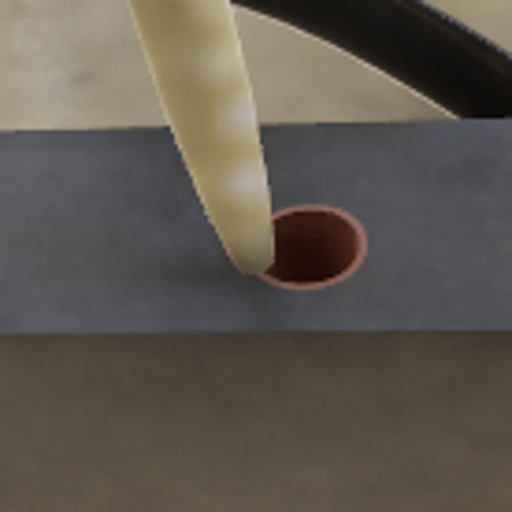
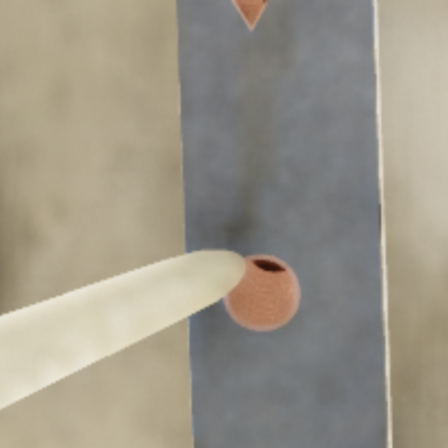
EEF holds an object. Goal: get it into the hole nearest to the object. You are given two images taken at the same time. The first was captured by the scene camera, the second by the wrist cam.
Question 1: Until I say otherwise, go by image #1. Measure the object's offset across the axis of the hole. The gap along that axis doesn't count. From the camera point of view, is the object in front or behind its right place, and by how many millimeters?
In front, 2.1 mm
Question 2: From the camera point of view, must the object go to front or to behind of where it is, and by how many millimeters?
To behind, 2.1 mm
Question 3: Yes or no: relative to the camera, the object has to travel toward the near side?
No
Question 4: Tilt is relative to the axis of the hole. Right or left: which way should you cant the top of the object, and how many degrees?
Right, 6 degrees
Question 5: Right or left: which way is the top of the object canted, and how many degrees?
Left, 6 degrees
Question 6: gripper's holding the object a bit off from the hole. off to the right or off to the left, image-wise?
to the left
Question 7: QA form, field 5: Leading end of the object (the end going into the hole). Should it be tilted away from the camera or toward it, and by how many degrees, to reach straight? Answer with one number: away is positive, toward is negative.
-7°
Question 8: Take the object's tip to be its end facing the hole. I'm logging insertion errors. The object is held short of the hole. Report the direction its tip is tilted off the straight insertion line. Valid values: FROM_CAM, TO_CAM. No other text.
FROM_CAM
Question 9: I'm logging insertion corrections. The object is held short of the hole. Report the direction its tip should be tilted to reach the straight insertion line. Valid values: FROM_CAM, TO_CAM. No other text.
TO_CAM
